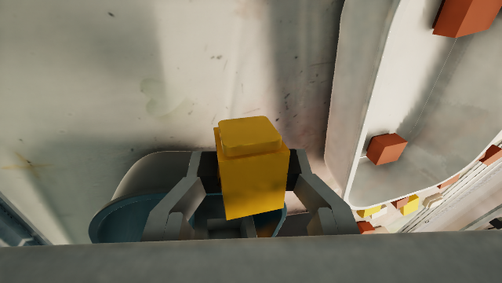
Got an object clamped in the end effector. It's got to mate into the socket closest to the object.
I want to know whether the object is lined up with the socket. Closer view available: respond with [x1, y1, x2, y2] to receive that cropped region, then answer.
[190, 23, 450, 283]
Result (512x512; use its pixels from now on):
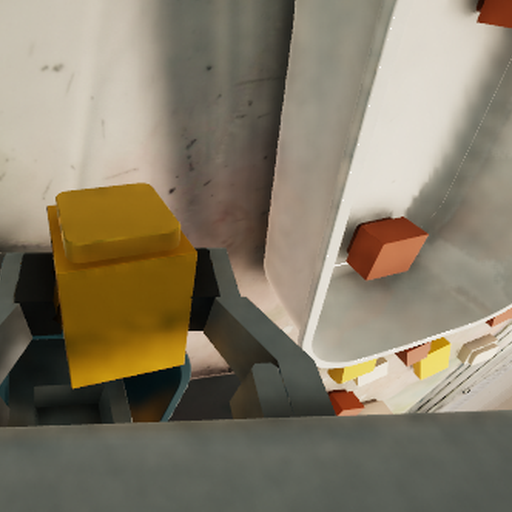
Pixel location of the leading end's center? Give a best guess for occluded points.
(116, 333)
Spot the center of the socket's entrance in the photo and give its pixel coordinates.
(75, 420)
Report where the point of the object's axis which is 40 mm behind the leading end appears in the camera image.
(113, 220)
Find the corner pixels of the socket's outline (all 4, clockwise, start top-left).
(34, 386), (106, 382), (120, 458), (35, 468)
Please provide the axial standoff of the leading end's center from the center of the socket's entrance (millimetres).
64 mm
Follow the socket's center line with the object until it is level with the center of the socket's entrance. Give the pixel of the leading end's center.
(80, 436)
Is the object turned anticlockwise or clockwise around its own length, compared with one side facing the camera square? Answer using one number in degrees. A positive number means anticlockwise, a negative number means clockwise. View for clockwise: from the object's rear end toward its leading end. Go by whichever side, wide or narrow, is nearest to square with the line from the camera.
12
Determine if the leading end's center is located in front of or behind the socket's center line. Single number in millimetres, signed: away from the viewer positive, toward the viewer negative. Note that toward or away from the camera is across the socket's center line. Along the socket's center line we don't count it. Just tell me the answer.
-5
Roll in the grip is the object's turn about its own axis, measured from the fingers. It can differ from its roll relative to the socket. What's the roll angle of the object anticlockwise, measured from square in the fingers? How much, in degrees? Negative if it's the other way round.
12
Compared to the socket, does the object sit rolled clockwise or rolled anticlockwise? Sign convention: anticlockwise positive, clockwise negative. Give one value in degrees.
1
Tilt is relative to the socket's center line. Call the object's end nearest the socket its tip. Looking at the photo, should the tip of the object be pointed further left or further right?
It should be pointed further left.
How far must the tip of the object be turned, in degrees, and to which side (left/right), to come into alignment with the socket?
15 degrees, left
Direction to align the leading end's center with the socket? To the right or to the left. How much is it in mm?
left, 4 mm
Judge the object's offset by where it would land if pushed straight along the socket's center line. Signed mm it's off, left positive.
-4 mm
